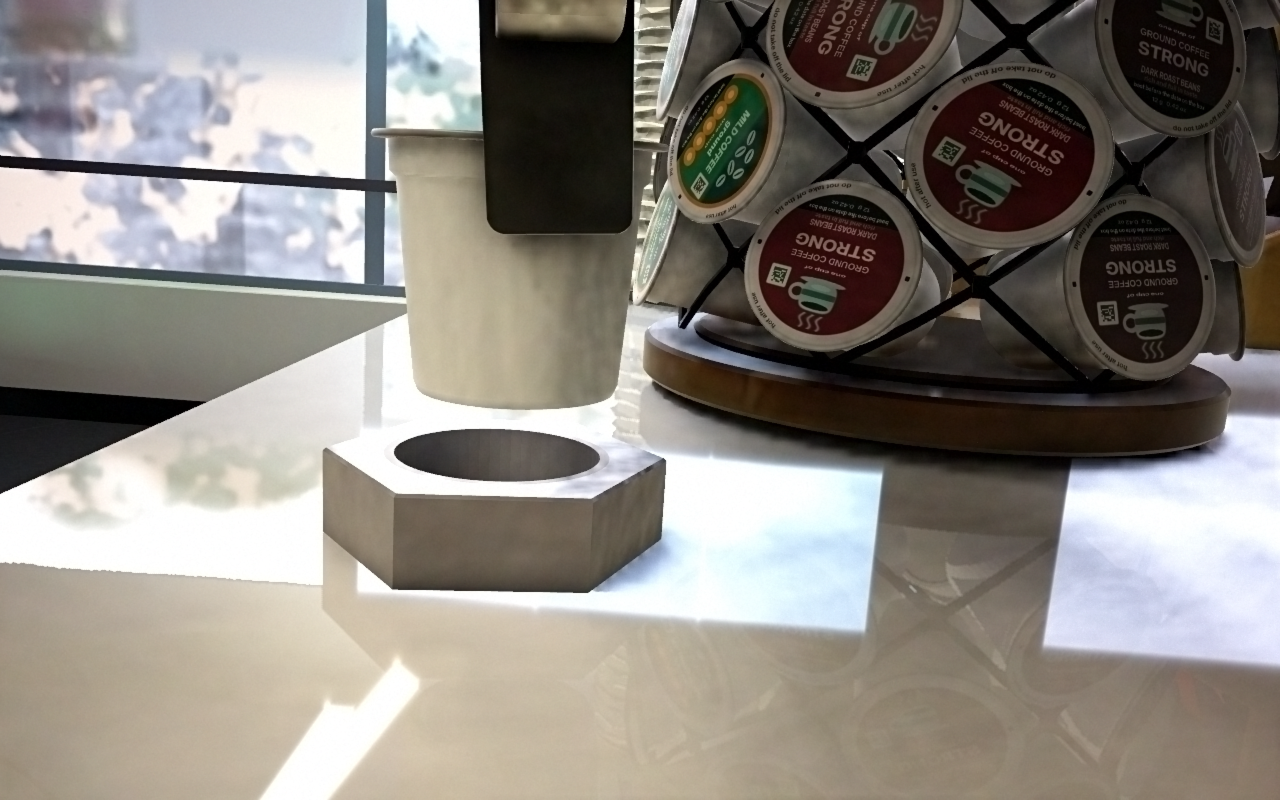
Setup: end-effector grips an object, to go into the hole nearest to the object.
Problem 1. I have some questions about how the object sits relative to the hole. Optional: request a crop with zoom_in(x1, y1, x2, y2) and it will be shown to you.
zoom_in(330, 170, 800, 640)
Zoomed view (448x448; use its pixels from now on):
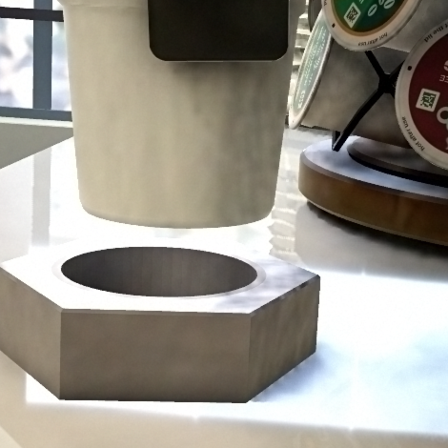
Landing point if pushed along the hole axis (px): (174,285)
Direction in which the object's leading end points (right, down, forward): [-0.05, 0.98, 0.21]
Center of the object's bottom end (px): (177,210)

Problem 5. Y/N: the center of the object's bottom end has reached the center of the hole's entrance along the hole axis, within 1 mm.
No

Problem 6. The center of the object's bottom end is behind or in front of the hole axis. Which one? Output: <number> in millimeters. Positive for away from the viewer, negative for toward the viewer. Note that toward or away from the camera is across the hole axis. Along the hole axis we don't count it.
-11

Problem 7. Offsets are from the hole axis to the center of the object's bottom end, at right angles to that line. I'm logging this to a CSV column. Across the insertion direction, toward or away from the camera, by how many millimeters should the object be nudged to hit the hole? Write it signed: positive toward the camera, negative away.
-11
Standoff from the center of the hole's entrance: 15 mm
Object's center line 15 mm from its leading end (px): (179,131)
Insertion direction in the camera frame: [-0.06, 0.98, 0.20]

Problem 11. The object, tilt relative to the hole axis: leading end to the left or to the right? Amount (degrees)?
1 degree right

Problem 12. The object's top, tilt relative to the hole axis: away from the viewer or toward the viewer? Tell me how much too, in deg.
0 degrees

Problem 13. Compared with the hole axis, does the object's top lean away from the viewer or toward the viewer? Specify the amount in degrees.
0 degrees
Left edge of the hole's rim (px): (60,266)
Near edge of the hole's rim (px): (158,297)
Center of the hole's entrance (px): (160,269)
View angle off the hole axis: 75 degrees

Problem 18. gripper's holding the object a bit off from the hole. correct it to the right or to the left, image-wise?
to the left

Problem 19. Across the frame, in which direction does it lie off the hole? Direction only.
right
